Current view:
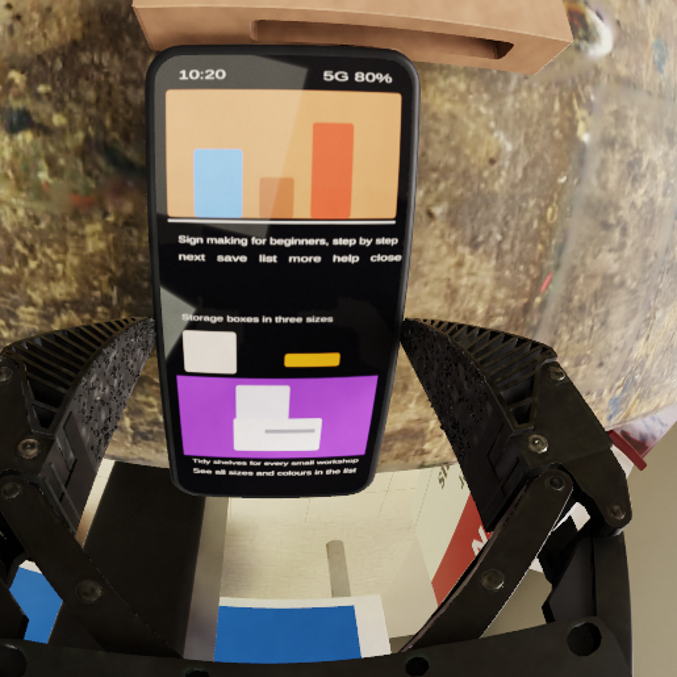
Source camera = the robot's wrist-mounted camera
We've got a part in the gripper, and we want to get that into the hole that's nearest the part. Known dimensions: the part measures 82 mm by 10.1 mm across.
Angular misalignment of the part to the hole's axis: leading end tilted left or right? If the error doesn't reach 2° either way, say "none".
Right
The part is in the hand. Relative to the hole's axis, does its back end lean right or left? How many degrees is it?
Left, 3°
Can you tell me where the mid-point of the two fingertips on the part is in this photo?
(278, 287)
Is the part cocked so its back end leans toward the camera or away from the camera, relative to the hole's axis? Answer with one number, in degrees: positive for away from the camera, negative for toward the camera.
+23
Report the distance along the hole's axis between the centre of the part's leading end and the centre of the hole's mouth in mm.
3.7 mm
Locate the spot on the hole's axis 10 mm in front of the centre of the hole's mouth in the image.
(391, 67)
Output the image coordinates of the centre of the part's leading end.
(284, 45)
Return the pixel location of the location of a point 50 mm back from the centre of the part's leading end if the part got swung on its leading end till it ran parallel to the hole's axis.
(281, 215)
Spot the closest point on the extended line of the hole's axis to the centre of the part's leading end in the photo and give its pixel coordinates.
(390, 48)
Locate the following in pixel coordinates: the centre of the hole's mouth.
(389, 38)
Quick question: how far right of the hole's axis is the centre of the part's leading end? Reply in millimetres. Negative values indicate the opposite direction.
-31.3
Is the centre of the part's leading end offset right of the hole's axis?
No
